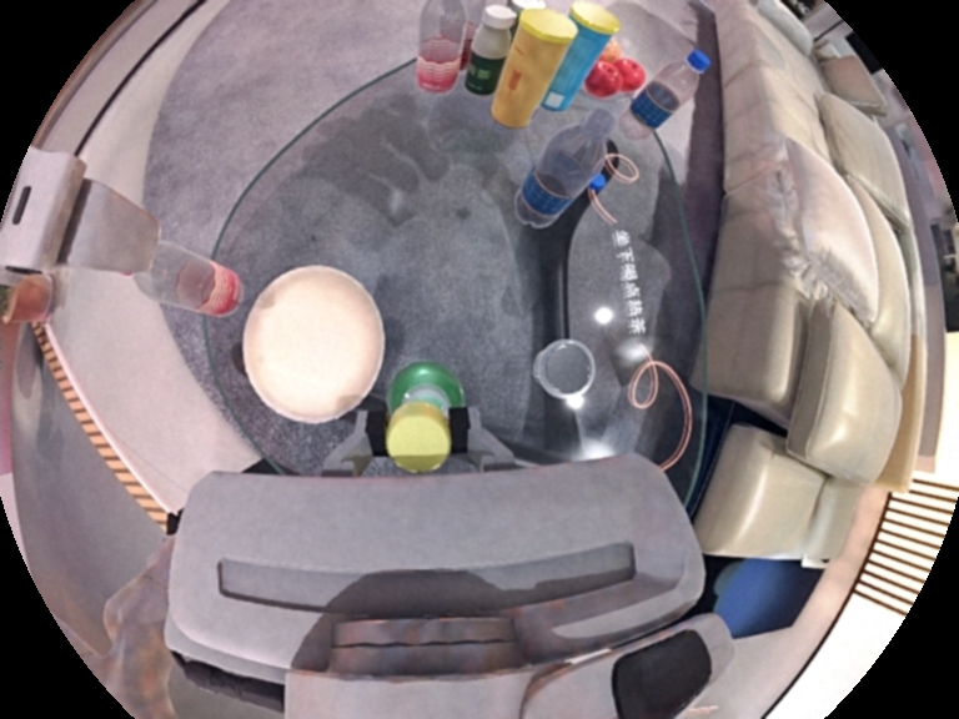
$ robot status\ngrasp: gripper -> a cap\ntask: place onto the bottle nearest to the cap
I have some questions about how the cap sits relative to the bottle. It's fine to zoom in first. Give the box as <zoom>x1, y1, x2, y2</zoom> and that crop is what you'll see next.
<zoom>340, 370, 470, 500</zoom>
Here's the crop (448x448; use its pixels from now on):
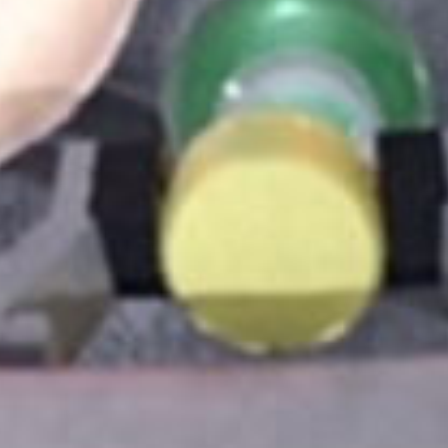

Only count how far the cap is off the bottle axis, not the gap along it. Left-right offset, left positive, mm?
3.5 mm

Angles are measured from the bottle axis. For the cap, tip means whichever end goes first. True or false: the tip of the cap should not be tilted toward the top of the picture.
True

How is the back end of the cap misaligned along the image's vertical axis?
Tilted down

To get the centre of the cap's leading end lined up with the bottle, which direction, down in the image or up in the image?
up

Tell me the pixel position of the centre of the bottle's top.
[298, 144]

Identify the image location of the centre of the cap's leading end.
[275, 208]

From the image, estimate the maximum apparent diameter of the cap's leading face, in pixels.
210 px

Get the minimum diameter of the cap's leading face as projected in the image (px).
194 px

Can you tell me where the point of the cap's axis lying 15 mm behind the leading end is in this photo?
[271, 246]

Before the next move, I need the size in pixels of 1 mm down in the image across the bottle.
5.5

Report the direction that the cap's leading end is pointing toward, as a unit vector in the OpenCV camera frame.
[-0.14, -0.14, 0.98]

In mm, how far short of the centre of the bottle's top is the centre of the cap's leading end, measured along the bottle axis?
Can't tell exactly when looking along the axis: about 34 to 56 mm. A look from the side would help.

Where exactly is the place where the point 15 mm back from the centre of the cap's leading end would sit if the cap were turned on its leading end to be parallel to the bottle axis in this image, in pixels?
[273, 230]

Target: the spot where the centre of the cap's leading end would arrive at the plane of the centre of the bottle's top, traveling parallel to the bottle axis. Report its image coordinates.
[278, 168]

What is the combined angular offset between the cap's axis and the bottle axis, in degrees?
9 degrees
